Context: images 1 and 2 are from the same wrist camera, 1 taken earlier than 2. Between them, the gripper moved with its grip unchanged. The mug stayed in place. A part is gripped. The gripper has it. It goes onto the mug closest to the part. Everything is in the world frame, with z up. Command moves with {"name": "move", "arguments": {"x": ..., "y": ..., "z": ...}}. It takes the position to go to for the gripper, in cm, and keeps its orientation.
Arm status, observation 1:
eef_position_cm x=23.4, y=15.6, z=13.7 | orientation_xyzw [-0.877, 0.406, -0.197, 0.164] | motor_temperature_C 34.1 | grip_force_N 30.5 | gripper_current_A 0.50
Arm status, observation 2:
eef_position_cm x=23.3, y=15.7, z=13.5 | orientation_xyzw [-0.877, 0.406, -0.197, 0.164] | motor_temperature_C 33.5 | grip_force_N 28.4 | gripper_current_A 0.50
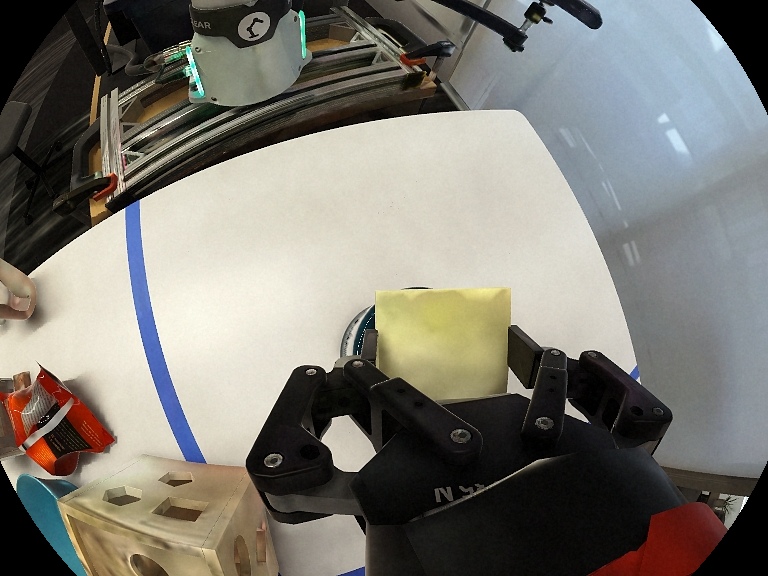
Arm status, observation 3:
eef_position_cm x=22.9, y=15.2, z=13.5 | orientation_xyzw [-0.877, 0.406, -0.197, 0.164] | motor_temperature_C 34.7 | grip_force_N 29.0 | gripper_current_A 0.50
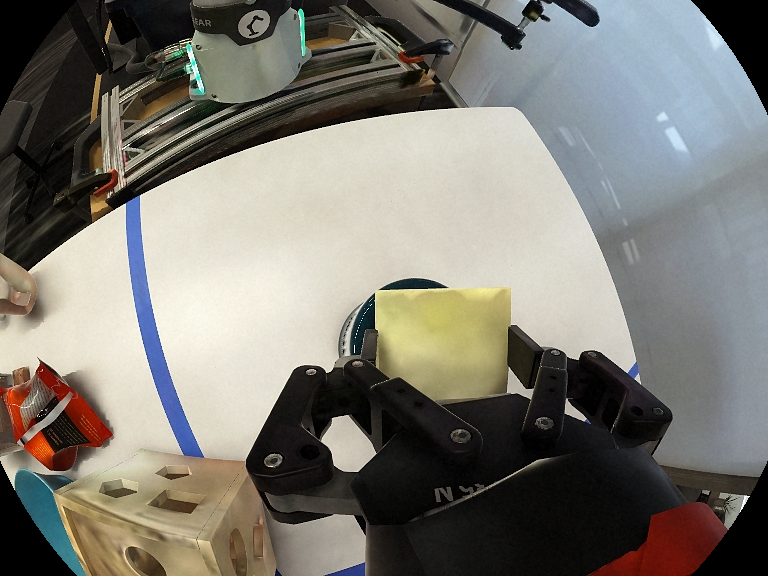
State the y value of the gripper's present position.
15.2 cm
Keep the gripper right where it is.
{"name": "move", "arguments": {"x": 22.9, "y": 15.2, "z": 13.5}}
